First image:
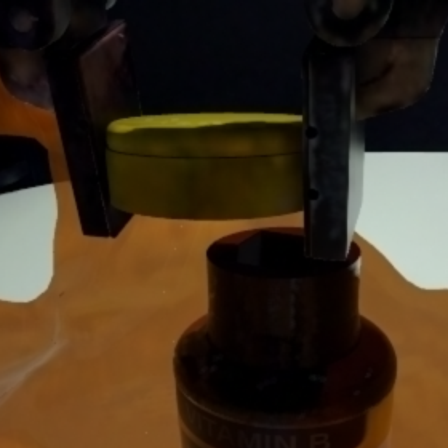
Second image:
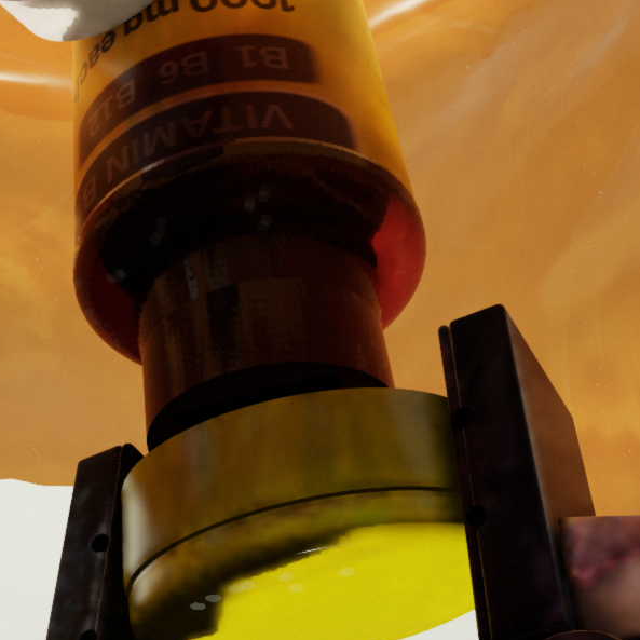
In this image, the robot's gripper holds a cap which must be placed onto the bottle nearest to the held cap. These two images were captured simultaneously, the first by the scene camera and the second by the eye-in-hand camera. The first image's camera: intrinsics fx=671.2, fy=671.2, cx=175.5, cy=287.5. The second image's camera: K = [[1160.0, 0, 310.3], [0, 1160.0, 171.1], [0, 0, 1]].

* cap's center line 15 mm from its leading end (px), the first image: (213,117)
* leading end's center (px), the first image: (213,198)
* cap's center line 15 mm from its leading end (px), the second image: (331,614)
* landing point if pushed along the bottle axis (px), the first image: (216,270)
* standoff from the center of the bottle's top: 14.9 mm
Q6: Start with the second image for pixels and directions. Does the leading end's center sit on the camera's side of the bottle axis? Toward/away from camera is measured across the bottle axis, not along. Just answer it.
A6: yes
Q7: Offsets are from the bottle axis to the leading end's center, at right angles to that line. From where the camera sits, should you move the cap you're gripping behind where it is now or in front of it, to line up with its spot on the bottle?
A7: Behind
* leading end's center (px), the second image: (306,473)
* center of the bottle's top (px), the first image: (282,249)
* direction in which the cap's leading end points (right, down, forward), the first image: [0.02, 0.95, 0.31]
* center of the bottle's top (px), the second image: (274,431)
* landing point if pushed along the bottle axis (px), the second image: (289,356)
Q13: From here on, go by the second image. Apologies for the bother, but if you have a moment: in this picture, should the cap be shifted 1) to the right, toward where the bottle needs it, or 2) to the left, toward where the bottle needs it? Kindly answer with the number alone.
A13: 2
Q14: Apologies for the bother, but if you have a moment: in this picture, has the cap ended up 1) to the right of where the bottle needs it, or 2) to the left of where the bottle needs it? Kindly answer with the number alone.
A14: 1
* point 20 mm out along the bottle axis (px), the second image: (294,584)
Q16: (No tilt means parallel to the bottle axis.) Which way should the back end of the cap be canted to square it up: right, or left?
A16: It should be canted left.
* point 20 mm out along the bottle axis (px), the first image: (283,156)
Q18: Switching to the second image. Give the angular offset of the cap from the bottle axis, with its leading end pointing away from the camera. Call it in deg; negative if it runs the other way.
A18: -5
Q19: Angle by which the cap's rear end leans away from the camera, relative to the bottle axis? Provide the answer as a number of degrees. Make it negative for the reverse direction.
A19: 5
